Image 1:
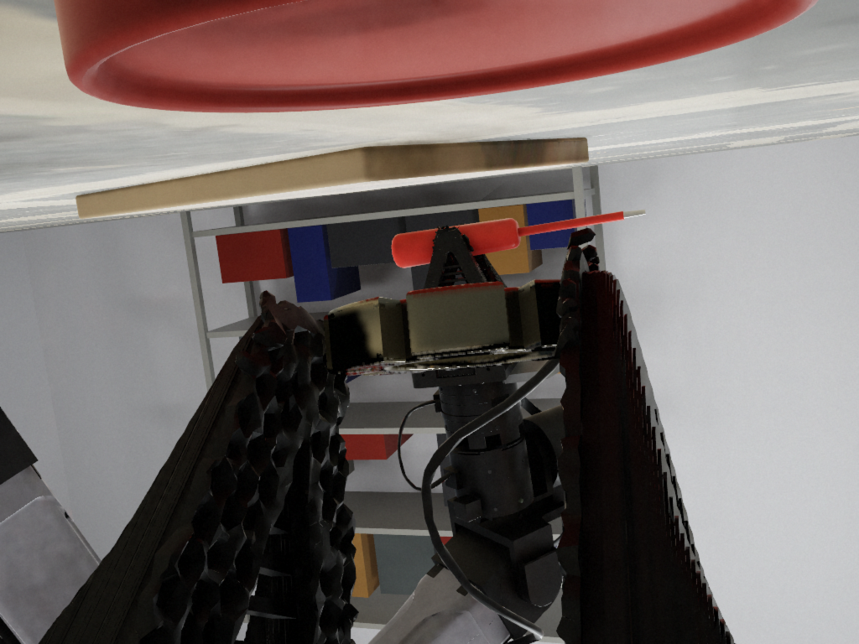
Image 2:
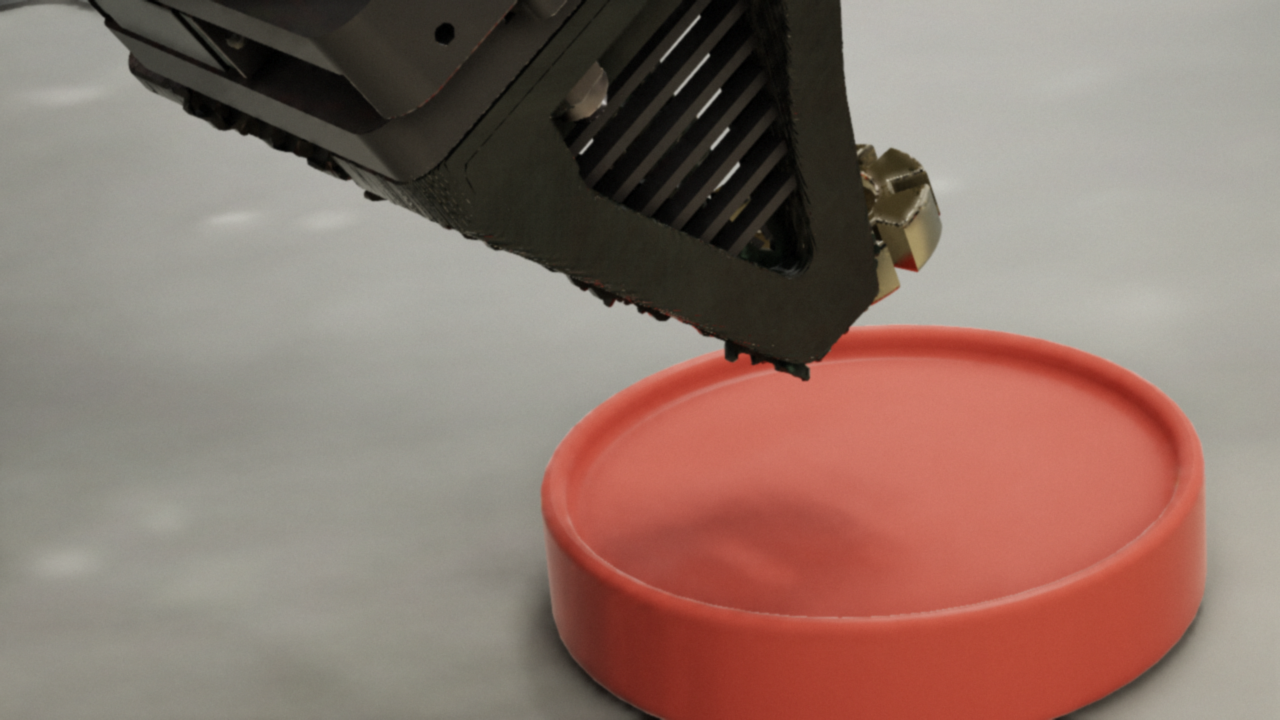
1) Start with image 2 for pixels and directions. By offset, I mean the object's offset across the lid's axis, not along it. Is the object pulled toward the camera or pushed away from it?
pulled
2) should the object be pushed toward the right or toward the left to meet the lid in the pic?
toward the right
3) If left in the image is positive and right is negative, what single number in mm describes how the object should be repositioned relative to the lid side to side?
-6.1 mm
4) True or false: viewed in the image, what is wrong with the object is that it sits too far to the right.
False
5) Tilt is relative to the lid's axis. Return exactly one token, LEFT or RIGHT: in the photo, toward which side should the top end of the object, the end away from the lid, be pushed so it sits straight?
RIGHT
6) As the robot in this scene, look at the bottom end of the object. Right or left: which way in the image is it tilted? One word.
right
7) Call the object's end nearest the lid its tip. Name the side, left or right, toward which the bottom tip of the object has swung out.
right
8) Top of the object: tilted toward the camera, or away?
Toward
